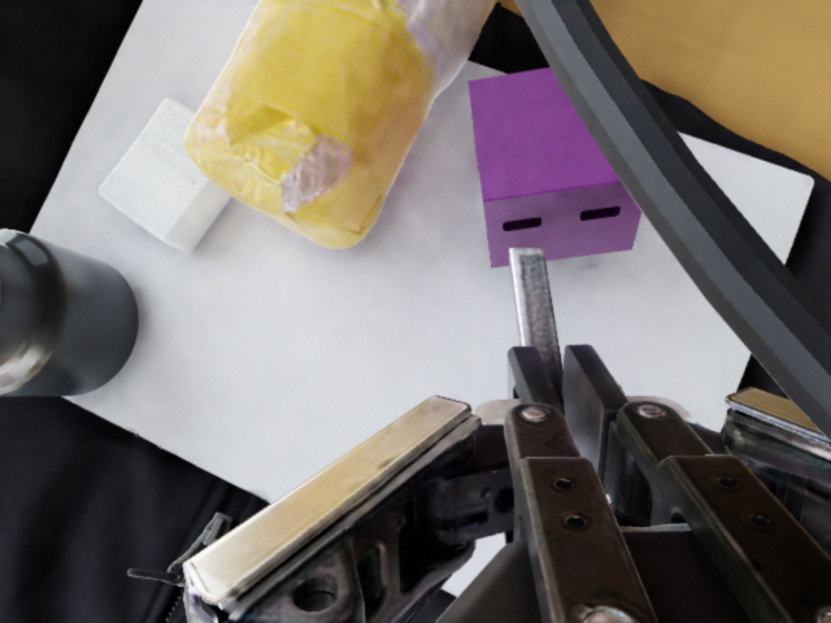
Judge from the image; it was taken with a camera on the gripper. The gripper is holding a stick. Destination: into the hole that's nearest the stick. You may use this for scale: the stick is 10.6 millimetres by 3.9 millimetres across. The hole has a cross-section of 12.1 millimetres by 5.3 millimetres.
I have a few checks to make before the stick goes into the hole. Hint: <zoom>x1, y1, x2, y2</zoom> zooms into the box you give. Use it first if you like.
<zoom>420, 200, 630, 410</zoom>
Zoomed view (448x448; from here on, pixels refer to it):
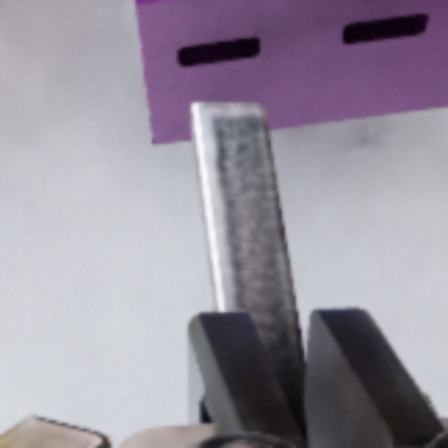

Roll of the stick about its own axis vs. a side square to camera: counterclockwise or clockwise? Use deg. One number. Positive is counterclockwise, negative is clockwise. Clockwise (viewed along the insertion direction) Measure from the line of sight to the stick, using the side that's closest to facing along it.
-16

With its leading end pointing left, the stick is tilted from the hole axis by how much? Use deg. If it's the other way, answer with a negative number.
-1

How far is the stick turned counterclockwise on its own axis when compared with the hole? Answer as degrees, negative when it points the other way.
-13

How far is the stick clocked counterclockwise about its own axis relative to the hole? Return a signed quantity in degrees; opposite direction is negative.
-13

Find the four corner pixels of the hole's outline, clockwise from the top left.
[176, 47], [260, 36], [260, 56], [178, 67]

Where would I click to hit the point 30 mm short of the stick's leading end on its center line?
[253, 297]

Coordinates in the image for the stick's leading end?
[226, 106]

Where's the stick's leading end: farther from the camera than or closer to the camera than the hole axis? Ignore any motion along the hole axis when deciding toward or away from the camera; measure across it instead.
closer

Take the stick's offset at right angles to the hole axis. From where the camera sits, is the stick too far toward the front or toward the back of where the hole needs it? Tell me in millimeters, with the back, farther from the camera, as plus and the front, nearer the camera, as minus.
-2.1 mm

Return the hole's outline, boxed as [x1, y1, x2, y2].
[176, 36, 260, 67]

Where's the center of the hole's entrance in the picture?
[218, 52]

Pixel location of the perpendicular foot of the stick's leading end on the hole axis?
[228, 113]

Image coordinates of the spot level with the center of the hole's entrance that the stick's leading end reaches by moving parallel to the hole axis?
[216, 44]

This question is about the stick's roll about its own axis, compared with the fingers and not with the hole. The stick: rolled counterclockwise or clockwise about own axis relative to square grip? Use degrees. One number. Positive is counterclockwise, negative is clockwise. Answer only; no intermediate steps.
-5

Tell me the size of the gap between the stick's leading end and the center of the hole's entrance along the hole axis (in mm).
10.7 mm

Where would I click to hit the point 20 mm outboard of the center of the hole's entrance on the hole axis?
[237, 169]
